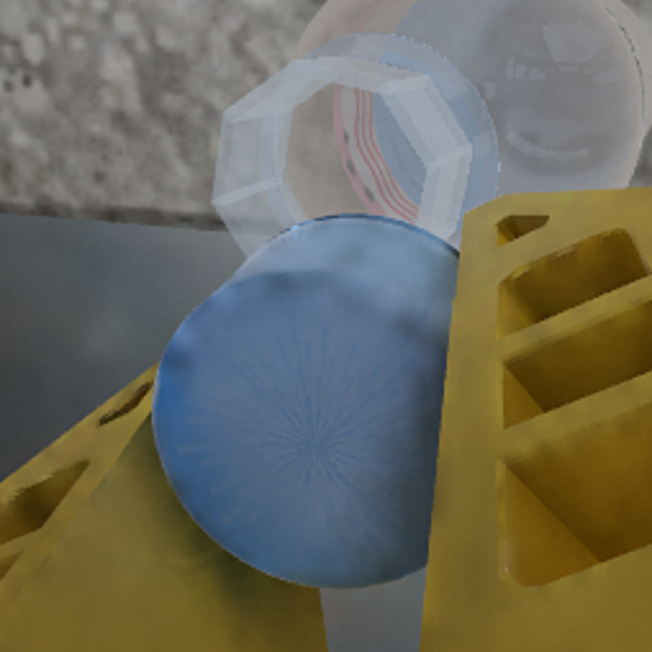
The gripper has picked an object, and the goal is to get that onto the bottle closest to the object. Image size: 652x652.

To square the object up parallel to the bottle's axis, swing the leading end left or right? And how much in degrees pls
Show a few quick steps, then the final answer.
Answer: Leading end at (367, 358)
10 mm back along its center line: (341, 399)
If it were straight, that would be at (334, 393)
The difference has a component of 7.4 px right
At about 9.91 px/mm, that's 7.4 / 9.91 = 0.7 mm
Its rear end leans asin(0.7 / 10) = 4° that way, so its leading end points left
Answer: right, 4°
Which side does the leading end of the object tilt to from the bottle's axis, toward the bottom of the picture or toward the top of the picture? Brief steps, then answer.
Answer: Leading end at (367, 358)
10 mm back along its center line: (341, 399)
If it were straight, that would be at (334, 393)
The difference has a component of 5.7 px toward the bottom of the picture
At about 9.76 px/mm, that's 5.7 / 9.76 = 0.6 mm
Its rear end leans asin(0.6 / 10) = 3° that way, so its leading end points toward the top of the picture
Answer: up
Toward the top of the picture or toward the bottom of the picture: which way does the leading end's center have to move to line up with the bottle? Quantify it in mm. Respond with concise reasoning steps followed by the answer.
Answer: Leading end at (367, 358), bottle at (322, 185)
Gap along the axis ≈ 4.1 mm
Pushed straight on, it lands at (379, 345)
Its miss has a component of 156.4 px toward the bottom of the picture
Scale that way ≈ 8.89 px/mm
Offset = 156.4 / 8.89 = 17.6 mm
Answer: up, 17.6 mm
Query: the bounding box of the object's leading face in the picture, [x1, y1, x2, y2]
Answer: [223, 210, 518, 491]
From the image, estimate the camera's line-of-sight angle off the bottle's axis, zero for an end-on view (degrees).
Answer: 24°
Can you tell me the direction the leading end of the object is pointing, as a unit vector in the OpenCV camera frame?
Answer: [0.16, -0.29, 0.94]
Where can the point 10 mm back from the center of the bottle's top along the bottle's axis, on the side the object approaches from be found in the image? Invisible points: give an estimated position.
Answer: (284, 202)
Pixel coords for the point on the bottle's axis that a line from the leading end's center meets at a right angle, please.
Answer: (307, 192)
